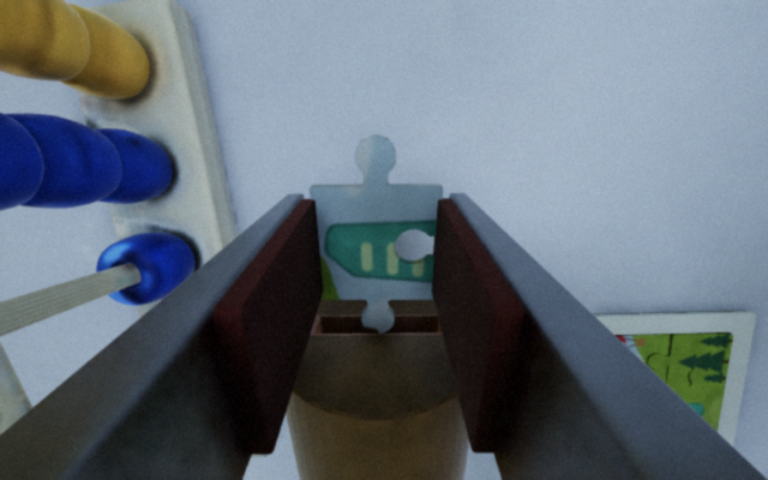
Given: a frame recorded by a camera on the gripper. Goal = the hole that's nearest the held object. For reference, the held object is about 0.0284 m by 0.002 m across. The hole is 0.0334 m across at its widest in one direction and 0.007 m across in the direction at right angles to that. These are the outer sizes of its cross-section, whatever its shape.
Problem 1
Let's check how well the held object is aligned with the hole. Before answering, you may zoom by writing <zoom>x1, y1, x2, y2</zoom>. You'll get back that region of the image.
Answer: <zoom>120, 110, 450, 440</zoom>
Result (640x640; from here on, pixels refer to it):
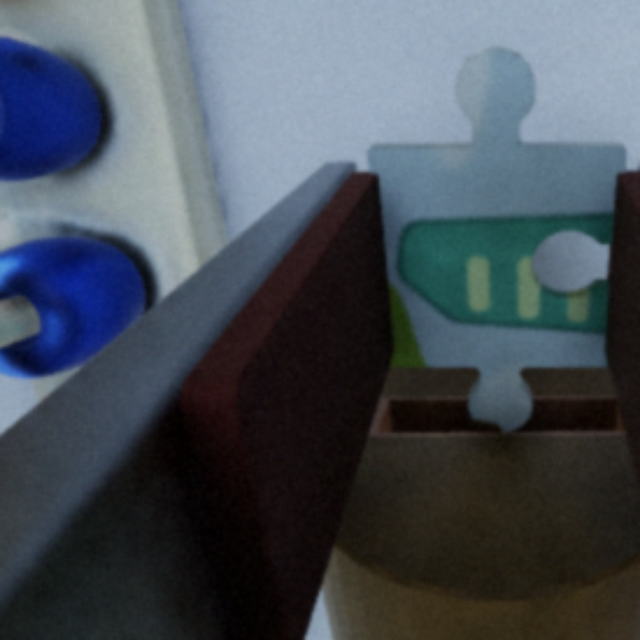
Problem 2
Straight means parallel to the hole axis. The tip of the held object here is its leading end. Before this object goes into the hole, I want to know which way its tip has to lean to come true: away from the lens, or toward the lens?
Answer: Away from the lens
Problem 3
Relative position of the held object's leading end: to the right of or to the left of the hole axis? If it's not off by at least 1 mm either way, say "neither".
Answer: neither
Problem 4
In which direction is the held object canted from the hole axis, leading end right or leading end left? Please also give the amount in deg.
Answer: Left, 1 degree
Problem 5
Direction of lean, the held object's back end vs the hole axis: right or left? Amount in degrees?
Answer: Right, 1 degree
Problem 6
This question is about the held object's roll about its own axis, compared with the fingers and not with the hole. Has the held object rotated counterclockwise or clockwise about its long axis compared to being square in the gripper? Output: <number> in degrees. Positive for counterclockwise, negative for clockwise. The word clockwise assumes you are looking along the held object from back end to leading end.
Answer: 0
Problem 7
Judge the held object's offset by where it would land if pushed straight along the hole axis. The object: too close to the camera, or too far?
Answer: Too close
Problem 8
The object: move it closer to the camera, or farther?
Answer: Farther
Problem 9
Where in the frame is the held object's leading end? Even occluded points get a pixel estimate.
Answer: x=500, y=428
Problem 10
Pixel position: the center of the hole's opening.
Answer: x=502, y=415
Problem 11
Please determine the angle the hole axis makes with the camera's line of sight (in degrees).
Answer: 50 degrees
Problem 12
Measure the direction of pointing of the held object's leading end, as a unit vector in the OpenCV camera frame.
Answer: [0.00, 0.92, 0.40]
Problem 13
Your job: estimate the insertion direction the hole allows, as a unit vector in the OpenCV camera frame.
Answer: [0.01, 0.90, 0.43]
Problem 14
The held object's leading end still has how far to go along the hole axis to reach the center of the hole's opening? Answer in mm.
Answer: 0.6 mm
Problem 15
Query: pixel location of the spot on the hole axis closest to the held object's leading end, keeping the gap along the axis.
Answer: x=501, y=412
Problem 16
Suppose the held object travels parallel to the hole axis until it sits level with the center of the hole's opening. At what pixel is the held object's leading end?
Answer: x=501, y=431
